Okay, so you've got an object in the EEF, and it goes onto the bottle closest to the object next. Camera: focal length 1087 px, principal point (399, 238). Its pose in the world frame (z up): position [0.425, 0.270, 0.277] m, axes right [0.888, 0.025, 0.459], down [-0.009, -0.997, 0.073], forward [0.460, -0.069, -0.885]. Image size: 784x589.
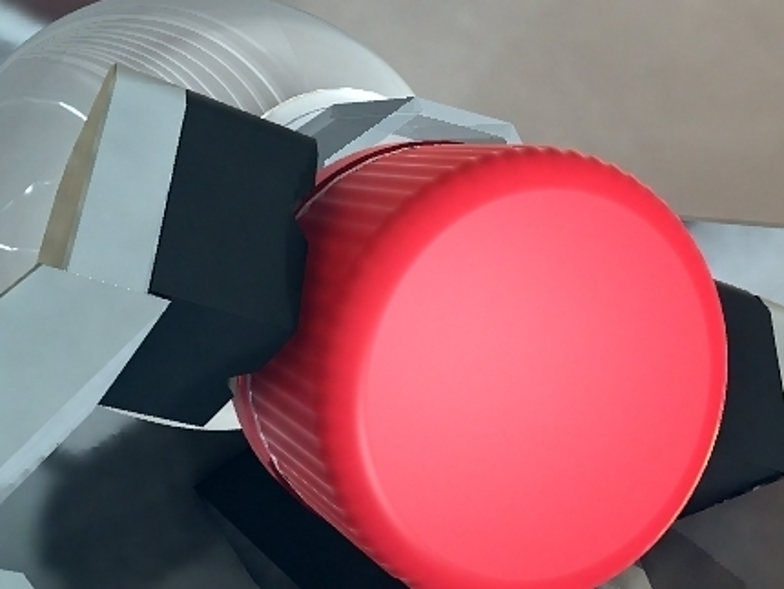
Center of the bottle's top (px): (438, 246)
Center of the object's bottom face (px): (413, 335)
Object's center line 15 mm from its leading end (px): (501, 368)
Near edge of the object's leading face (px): (229, 295)
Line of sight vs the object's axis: 25°
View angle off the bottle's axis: 30°
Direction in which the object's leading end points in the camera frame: [-0.39, -0.07, 0.92]
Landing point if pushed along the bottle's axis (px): (383, 326)

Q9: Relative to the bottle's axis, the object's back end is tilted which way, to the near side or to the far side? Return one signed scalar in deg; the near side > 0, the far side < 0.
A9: 4

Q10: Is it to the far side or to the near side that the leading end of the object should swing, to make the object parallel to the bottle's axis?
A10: Near side

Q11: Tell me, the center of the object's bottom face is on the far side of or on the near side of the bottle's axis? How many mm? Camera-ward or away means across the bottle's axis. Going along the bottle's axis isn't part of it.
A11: 3 mm to the near side

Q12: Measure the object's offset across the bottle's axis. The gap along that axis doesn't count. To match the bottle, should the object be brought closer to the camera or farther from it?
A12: Farther

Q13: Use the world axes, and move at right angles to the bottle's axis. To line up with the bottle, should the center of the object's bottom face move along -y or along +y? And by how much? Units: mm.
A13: 7 mm +y

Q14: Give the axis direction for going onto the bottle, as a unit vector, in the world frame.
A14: [0.00, 0.00, -1.00]

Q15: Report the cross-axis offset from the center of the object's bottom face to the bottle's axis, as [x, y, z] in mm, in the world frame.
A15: [5.2, 6.8, 0.0]

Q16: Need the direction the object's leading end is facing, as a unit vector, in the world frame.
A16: [0.08, -0.01, -1.00]

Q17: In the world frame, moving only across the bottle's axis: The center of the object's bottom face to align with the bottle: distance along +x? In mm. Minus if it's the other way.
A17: 5
